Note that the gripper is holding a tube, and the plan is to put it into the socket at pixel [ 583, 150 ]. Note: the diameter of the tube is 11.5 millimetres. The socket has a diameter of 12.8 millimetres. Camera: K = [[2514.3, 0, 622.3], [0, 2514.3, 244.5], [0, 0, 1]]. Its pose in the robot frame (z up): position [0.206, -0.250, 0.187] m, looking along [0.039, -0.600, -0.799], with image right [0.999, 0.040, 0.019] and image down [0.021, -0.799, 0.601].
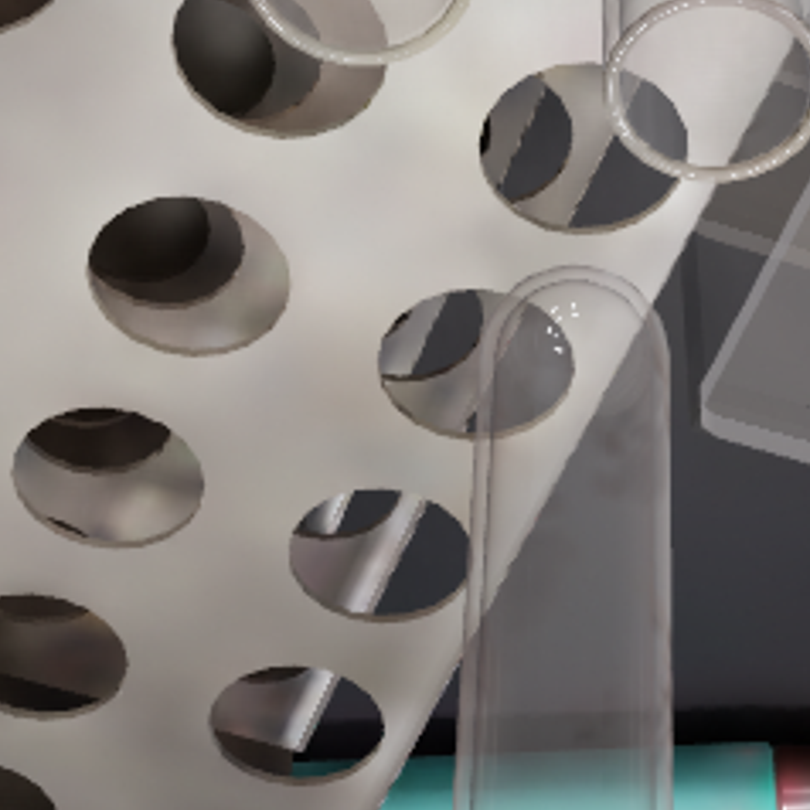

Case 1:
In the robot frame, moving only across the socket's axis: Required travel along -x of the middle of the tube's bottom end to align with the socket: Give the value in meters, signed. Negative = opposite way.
-0.0002

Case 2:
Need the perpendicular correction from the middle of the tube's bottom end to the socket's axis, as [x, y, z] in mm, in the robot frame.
[0.2, 9.0, 0.0]

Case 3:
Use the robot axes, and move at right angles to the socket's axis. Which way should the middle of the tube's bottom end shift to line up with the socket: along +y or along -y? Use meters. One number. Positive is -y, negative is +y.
-0.0090

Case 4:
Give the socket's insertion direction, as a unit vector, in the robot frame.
[0.00, 0.00, -1.00]

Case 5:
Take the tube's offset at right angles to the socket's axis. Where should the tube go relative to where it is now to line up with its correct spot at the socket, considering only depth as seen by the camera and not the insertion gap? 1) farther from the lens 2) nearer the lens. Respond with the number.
2

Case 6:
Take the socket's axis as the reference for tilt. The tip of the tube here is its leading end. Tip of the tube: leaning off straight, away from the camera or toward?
Toward

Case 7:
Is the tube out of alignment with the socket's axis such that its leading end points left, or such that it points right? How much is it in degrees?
right, 1.5°

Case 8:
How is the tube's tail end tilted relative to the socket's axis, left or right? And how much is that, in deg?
left, 1.5°

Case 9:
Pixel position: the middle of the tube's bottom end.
(576, 288)

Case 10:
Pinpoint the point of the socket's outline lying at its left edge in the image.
(477, 151)

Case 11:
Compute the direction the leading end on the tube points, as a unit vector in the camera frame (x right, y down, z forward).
[0.01, -0.73, 0.68]

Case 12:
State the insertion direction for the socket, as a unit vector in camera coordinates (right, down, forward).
[-0.02, -0.60, 0.80]

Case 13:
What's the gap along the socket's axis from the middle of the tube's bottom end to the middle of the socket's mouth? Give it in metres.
0.0021 m

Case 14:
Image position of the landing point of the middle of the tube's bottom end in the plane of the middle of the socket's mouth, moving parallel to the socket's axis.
(576, 268)

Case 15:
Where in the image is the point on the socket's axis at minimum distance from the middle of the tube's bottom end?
(583, 170)
